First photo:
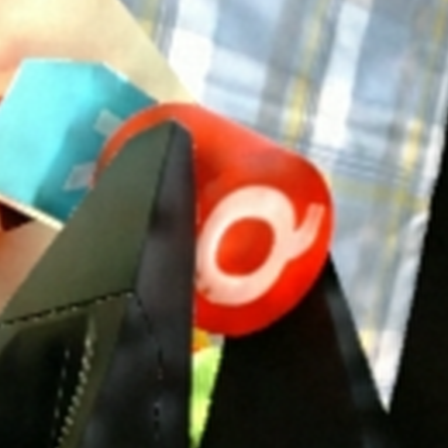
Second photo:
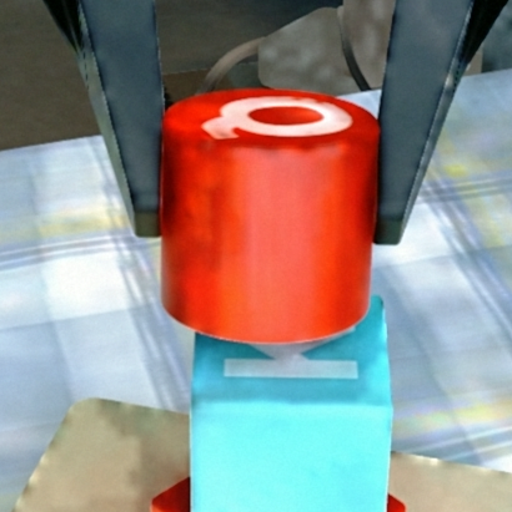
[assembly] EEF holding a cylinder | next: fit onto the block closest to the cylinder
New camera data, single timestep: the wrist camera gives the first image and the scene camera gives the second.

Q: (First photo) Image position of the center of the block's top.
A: (123, 167)

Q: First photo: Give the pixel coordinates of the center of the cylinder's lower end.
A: (164, 181)

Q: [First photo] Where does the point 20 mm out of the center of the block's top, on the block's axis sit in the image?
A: (191, 184)

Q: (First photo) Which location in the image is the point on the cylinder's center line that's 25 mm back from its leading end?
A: (244, 238)

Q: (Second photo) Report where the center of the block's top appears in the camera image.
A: (290, 347)

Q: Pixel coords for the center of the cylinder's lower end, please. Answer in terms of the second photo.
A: (264, 303)

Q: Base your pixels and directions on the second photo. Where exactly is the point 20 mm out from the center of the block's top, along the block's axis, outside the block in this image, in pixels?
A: (293, 234)

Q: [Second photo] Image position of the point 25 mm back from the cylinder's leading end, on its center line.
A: (270, 140)

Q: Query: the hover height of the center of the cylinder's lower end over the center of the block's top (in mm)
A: 8.0 mm

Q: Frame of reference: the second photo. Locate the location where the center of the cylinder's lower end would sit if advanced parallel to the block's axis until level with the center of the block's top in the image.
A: (263, 347)

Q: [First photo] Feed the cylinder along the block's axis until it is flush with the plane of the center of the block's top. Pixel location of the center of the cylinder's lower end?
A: (138, 175)

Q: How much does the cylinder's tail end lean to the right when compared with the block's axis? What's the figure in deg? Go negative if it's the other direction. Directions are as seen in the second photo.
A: +1

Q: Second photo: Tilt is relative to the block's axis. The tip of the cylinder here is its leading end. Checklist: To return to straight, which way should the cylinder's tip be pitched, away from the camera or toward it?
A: The tip should be pitched 13° away from the camera.

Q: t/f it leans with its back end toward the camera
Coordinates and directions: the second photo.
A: false
